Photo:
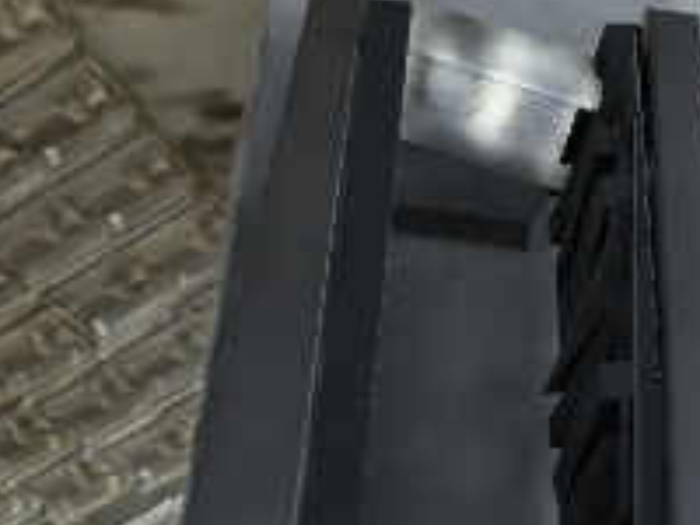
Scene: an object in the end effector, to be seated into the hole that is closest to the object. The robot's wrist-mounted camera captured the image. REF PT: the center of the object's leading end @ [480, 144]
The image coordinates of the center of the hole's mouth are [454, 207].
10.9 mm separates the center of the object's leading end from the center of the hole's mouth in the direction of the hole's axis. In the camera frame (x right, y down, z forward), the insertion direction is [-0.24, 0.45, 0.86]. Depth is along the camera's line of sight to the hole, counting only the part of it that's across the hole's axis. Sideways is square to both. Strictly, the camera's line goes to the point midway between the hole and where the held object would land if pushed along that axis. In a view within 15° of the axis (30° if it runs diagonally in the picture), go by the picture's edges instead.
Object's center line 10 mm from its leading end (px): [496, 70]
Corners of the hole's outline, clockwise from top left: [358, 160], [551, 189], [549, 254], [350, 227]
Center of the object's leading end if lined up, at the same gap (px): [480, 153]
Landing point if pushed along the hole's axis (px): [454, 199]
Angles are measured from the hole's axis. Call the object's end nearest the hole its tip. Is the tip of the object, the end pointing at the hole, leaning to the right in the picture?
Yes
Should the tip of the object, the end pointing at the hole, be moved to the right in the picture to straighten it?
No
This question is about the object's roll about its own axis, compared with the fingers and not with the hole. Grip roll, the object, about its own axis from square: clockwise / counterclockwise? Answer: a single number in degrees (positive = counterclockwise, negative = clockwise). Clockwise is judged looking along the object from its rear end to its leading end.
-15
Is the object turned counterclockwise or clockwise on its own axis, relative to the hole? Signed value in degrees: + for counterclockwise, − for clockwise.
-15
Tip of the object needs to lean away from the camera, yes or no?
Yes
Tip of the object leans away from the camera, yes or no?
No
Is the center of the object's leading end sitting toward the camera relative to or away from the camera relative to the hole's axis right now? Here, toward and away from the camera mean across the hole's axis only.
Away
